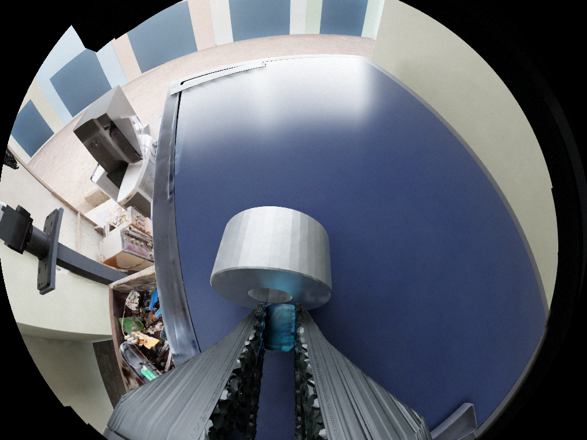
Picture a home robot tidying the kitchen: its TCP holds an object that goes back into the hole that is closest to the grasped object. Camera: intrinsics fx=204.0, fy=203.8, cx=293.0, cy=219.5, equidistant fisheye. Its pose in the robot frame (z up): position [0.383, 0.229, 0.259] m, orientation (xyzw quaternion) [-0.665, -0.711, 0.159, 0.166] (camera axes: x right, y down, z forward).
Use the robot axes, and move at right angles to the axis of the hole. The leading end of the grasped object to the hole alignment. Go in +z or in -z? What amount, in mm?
+z, 3.5 mm
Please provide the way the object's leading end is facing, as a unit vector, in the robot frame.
[-1.00, 0.00, -0.06]
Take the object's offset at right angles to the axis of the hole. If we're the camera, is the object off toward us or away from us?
away from us
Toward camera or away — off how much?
3.2 mm away from the camera.
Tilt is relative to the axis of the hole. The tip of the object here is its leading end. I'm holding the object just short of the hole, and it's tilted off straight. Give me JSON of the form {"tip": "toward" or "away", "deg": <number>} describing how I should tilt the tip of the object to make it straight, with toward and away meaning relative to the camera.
{"tip": "away", "deg": 11}
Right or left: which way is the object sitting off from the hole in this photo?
right
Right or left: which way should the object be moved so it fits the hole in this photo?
left
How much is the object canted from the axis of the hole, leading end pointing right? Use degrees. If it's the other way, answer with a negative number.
-1
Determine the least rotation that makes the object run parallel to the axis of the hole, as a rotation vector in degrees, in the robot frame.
[0, -12, 0]
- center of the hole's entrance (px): (270, 296)
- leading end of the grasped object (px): (281, 304)
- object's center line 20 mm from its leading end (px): (278, 345)
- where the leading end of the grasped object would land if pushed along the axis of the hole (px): (282, 299)
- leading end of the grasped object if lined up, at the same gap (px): (269, 301)
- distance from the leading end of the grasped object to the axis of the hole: 6.6 mm
